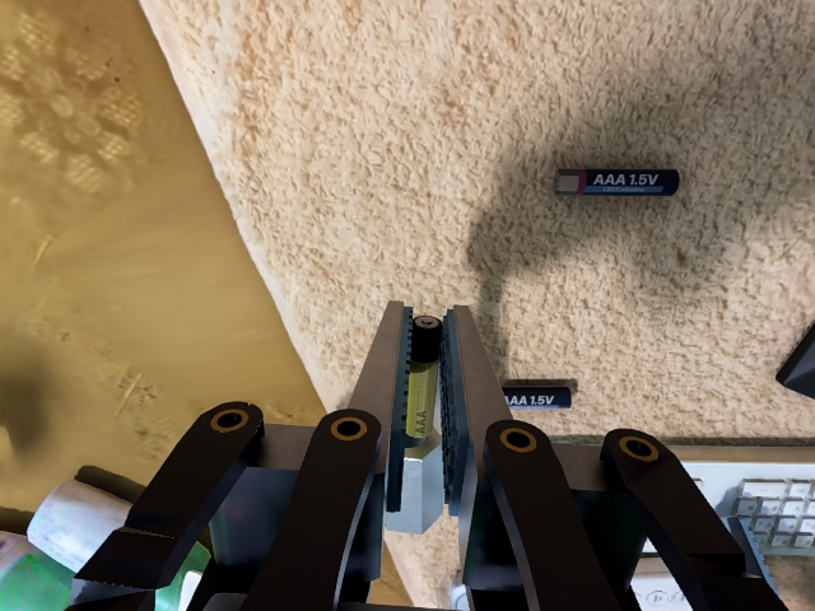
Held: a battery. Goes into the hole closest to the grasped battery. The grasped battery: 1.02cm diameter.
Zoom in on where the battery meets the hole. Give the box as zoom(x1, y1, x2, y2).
zoom(330, 320, 480, 470)
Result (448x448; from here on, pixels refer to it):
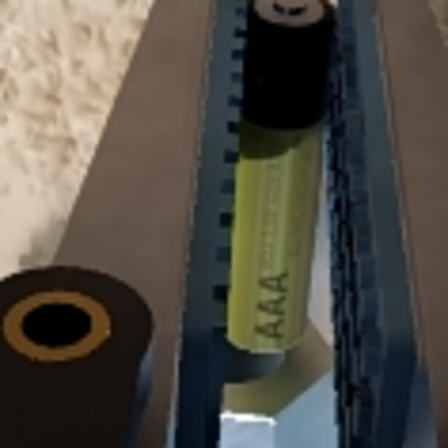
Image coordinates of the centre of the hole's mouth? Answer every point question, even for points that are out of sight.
(234,351)
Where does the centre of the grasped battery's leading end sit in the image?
(262,325)
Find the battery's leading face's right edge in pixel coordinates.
(306,327)
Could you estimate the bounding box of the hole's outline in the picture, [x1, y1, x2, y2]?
[185, 321, 284, 383]
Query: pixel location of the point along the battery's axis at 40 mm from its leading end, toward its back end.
(287,30)
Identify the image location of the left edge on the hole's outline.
(185,351)
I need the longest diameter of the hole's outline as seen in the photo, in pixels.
99 px
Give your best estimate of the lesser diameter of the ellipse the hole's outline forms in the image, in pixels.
62 px
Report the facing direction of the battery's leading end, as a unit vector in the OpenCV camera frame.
[-0.06, 0.89, 0.46]
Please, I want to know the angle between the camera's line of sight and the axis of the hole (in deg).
53 degrees
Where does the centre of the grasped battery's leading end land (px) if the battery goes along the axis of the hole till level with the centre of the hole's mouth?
(262,341)
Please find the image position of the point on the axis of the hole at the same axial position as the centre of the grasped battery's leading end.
(234,335)
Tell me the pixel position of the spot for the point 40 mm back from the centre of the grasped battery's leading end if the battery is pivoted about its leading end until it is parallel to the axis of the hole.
(261,12)
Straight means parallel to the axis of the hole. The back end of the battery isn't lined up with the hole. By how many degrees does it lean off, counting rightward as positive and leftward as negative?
+4°
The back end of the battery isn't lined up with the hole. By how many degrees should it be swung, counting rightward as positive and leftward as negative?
-4°
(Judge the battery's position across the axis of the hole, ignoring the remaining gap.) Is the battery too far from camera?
Yes
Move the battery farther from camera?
No
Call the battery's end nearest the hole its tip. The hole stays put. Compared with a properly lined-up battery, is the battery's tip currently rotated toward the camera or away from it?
The tip is rotated 6° away from the camera.
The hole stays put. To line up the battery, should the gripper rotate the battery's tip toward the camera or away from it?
Rotate the tip 6° toward the camera.
